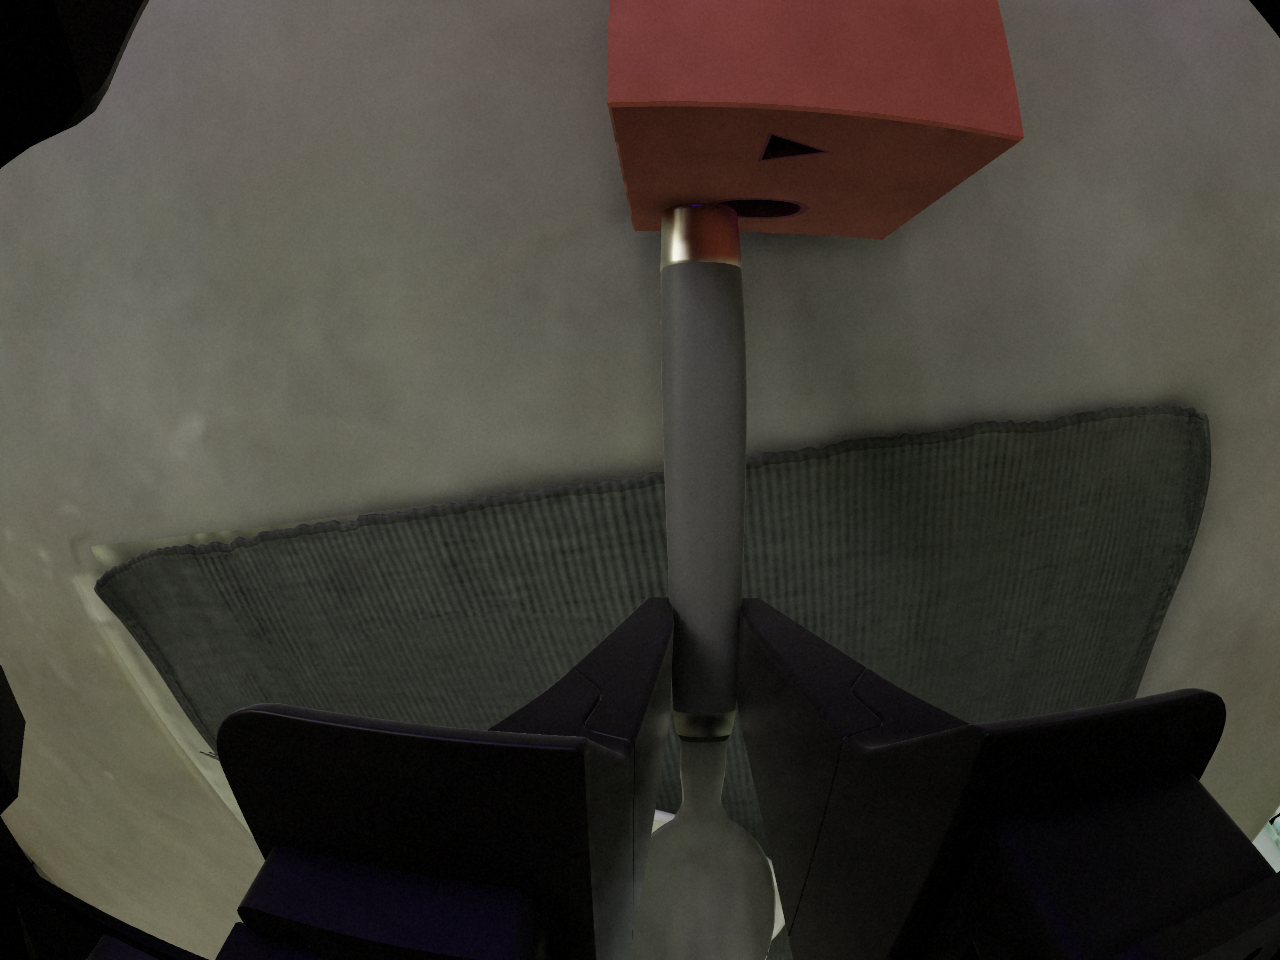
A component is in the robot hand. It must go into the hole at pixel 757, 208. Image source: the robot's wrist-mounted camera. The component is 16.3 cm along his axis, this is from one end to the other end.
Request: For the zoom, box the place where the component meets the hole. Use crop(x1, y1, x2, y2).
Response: crop(490, 120, 870, 500)
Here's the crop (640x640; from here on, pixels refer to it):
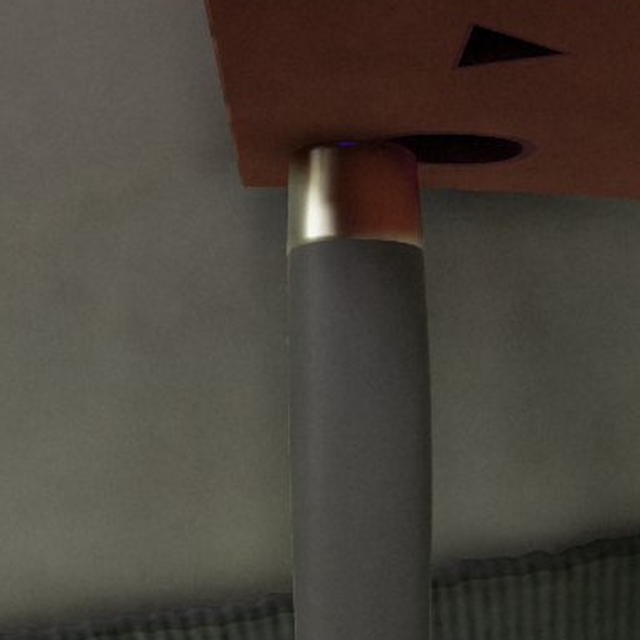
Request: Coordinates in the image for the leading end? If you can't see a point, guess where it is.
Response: [352, 155]
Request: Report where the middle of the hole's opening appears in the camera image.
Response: [450, 149]
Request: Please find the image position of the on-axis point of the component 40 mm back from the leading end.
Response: [360, 504]
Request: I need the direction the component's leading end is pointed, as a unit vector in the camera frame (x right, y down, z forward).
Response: [0.00, -1.00, 0.06]
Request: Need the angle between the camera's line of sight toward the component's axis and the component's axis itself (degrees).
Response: 63 degrees
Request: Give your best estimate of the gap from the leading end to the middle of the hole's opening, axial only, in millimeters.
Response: 1 mm
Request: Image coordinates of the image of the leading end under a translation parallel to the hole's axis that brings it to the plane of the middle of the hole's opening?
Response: [352, 149]
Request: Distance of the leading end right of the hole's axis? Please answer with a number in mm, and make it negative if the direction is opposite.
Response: -11
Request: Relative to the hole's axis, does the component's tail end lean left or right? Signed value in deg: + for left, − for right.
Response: -1
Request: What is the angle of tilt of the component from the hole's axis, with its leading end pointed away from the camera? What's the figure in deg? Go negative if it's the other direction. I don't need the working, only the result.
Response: 10
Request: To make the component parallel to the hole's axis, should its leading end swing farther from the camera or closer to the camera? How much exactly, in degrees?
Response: closer, 10 degrees
